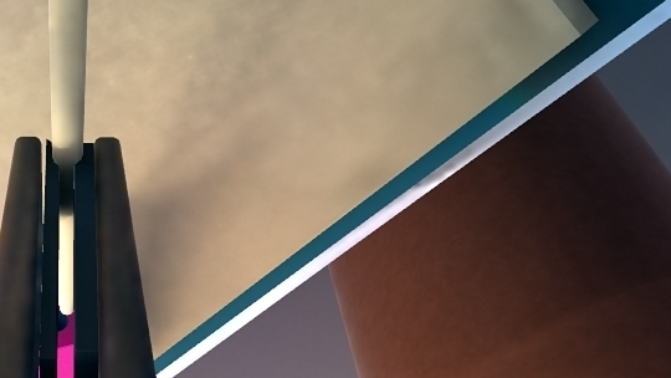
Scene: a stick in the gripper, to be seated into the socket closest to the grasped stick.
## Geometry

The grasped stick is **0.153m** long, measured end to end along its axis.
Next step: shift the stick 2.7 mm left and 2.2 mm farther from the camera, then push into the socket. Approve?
No. Tilt the stick's tail end 15 degrees farther from the camera, pivoting on its leading end. Then make that move, and guide it straight in.
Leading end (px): (67, 308)
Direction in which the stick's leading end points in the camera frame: [-0.03, 0.41, 0.91]
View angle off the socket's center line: 30 degrees
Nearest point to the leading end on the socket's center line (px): (54, 300)
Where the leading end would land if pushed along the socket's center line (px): (67, 329)
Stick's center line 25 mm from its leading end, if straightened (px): (64, 244)
